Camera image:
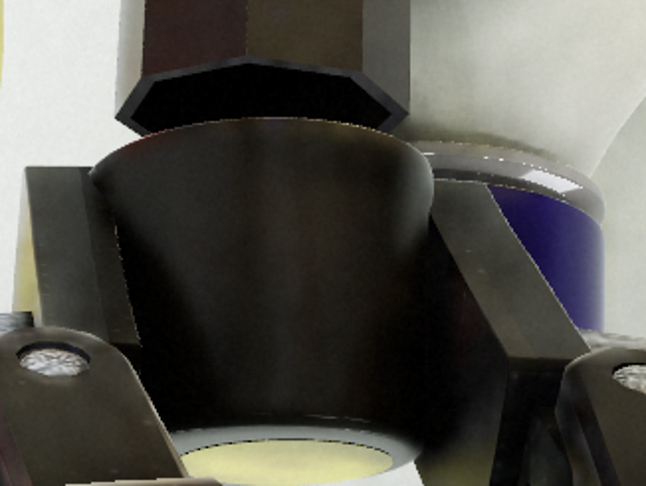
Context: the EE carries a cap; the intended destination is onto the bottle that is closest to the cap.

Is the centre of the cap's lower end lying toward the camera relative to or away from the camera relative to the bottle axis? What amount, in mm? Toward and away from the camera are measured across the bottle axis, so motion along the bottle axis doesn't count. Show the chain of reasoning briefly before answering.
Leading end at x=256, y=182, bottle at x=259, y=116
Gap along the axis ≈ 4.0 mm
Pushed straight on, it lands at x=257, y=142
Its miss has a component of 26.4 px away from the camera
Scale that way ≈ 4.08 px/mm
Offset = 26.4 / 4.08 = 6.5 mm
Final answer: Away, 6.5 mm
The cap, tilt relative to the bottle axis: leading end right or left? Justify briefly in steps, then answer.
Leading end at x=256, y=182
20 mm back along its center line: x=261, y=391
If it were straight, that would be at x=249, y=391
The difference has a component of 12.6 px right
At about 11.23 px/mm, that's 12.6 / 11.23 = 1.1 mm
Its tail end leans asin(1.1 / 20) = 3° that way, so its leading end points left
Final answer: Left
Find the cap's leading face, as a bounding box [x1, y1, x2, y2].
[85, 116, 432, 238]
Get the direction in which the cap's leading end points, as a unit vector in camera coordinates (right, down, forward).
[0.02, -0.96, 0.30]
